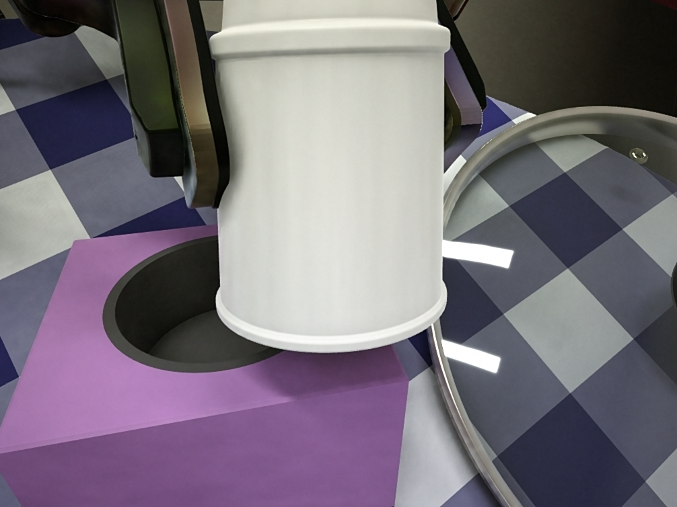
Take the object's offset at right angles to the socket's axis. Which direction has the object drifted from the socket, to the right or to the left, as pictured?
It has drifted to the right.
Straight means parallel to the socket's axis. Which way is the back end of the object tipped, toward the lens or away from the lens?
Away from the lens
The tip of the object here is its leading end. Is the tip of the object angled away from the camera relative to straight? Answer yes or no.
no
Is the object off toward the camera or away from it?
toward
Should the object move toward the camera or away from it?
away
